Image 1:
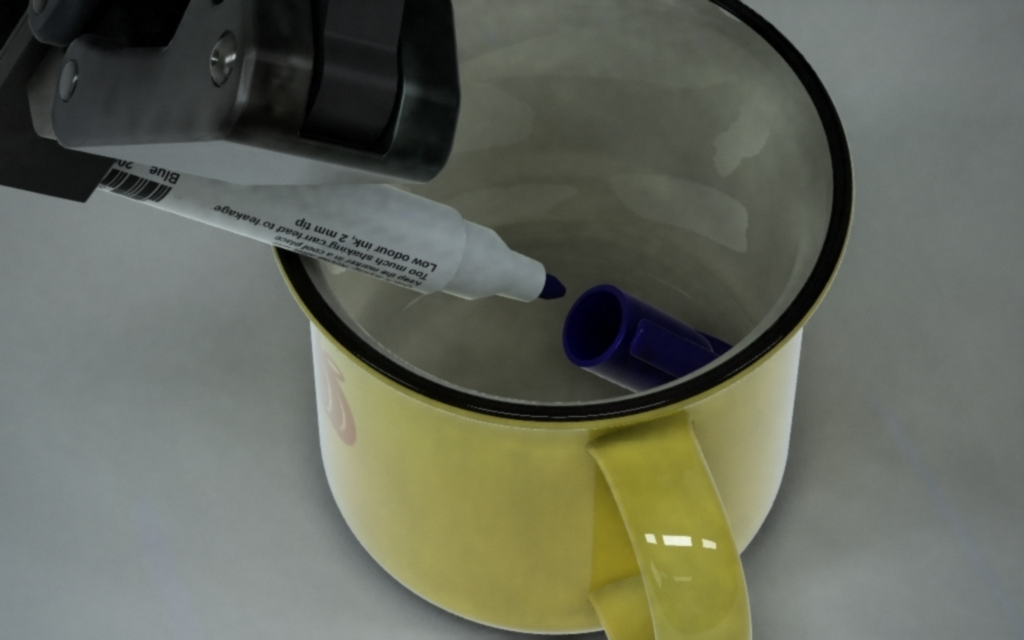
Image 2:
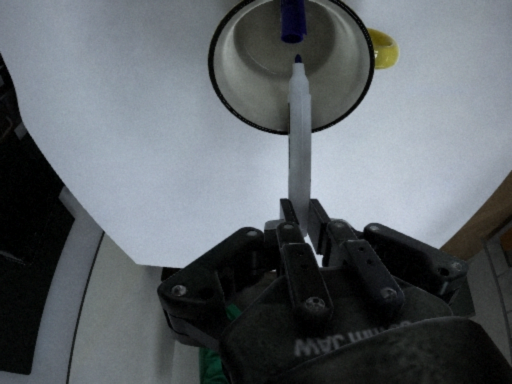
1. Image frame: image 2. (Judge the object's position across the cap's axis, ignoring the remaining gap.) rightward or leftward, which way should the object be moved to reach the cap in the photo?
leftward

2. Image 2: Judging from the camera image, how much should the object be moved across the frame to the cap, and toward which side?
3.8 mm toward the left

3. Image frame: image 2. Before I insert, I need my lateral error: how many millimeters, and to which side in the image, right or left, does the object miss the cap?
3.8 mm, right

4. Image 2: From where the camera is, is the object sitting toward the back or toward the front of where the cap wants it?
front

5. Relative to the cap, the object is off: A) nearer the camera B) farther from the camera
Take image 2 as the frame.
A

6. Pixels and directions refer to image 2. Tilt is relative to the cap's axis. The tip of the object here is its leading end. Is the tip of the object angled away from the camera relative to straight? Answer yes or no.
no

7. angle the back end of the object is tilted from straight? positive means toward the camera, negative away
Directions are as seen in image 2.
-6.7°

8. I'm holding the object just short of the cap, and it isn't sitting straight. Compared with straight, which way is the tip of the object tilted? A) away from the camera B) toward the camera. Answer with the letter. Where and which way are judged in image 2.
B
